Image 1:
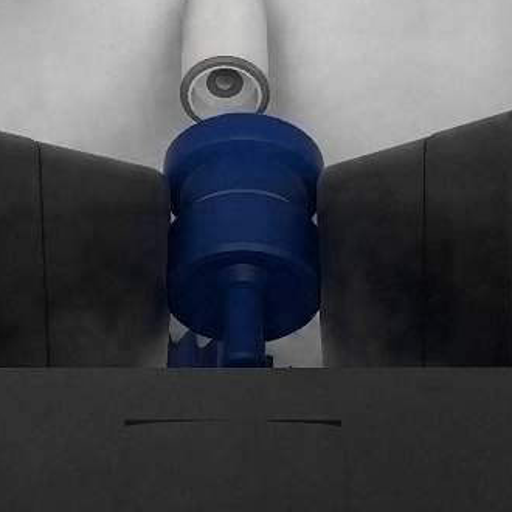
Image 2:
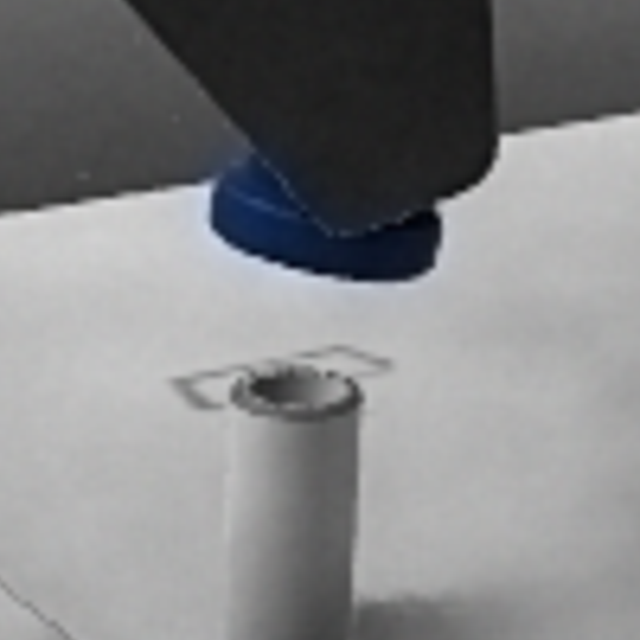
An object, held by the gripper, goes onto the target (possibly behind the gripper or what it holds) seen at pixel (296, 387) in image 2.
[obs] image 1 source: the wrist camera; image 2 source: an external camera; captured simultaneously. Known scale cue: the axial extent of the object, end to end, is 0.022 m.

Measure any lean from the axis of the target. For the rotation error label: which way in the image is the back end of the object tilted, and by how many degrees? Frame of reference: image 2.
Right, 10°
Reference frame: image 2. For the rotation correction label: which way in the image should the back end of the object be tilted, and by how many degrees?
Left, 10°
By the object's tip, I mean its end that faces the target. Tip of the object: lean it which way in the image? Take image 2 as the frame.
Right
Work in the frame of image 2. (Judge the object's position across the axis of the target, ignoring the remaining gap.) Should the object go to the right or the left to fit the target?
It should go to the left.
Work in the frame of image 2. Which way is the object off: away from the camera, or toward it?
away
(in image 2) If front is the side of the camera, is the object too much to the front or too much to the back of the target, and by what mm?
Too much to the back, 2 mm.
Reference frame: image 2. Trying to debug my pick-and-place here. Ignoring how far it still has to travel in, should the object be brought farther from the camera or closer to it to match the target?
Closer
